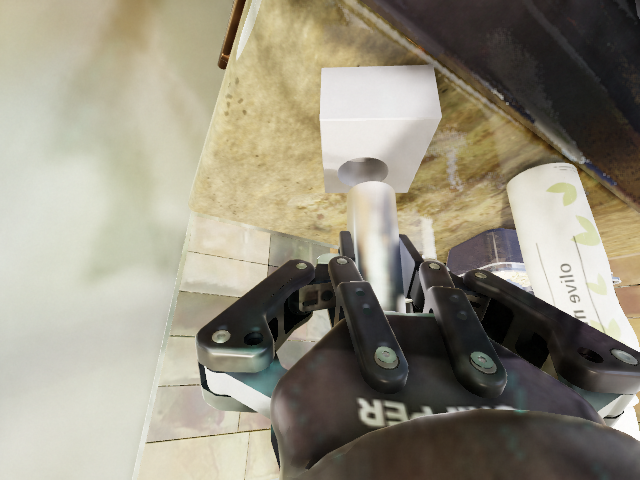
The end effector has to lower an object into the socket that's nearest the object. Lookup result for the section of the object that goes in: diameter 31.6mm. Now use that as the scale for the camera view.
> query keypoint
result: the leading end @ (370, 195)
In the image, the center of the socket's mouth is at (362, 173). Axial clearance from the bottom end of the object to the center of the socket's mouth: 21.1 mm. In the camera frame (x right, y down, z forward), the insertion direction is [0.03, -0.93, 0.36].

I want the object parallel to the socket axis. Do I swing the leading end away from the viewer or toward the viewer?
toward

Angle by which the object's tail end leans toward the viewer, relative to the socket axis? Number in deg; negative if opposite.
5

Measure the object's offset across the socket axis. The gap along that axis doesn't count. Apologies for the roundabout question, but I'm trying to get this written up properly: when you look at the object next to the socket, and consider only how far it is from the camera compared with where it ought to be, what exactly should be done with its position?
Move it farther from the camera

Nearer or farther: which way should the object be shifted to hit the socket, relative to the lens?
Farther

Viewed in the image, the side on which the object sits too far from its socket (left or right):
Right

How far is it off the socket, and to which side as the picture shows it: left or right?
5 mm to the right

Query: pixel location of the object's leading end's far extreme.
(370, 208)

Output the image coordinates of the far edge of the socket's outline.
(363, 187)

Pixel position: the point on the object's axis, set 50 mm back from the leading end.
(373, 267)

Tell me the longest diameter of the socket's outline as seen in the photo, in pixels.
51 px

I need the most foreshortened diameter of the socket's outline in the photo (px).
30 px

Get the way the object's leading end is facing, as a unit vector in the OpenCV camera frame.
[0.05, -0.90, 0.44]

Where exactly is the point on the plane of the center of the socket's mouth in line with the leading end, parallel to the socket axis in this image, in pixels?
(369, 168)

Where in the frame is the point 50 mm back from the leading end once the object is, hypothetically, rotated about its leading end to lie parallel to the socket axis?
(373, 269)
